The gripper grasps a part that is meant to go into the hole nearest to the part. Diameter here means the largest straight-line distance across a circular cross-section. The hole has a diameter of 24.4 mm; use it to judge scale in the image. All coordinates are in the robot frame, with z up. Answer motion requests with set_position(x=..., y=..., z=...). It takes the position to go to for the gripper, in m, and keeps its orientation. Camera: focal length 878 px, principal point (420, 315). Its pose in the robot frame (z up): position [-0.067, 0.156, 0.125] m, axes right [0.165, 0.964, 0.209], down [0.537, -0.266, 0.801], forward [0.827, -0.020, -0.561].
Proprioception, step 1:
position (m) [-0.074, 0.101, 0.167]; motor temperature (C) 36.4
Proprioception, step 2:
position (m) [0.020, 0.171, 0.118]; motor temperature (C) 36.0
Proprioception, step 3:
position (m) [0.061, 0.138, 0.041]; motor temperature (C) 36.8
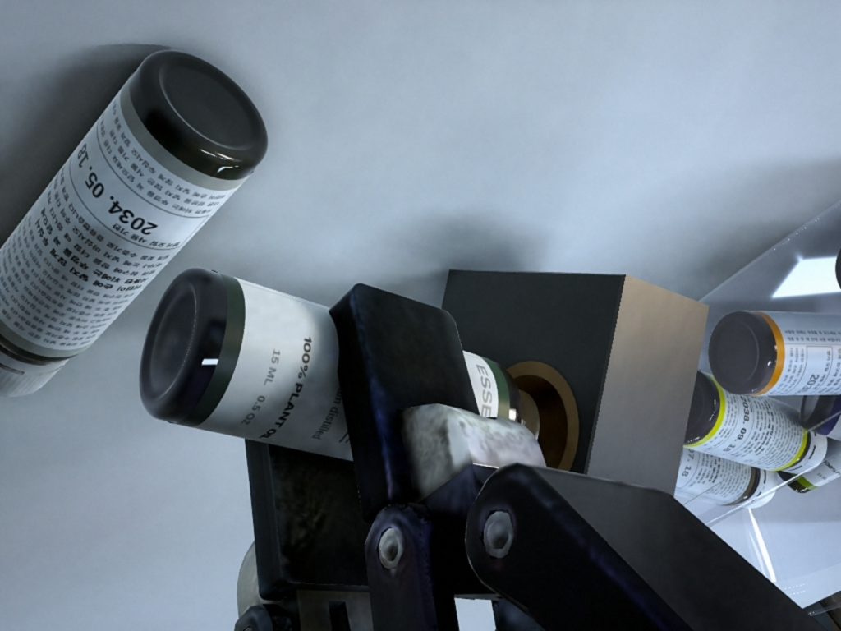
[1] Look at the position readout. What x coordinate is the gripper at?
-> 0.061 m
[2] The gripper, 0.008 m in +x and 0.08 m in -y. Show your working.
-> Now at [0.061, 0.138, 0.041]
Move by [0.008, -0.080, 0.000]
x: 0.061 + 0.008 = 0.069
y: 0.138 - 0.080 = 0.058
z: 0.041 + 0.000 = 0.041
Answer: set_position(x=0.069, y=0.058, z=0.041)
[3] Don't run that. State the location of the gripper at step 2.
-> [0.020, 0.171, 0.118]
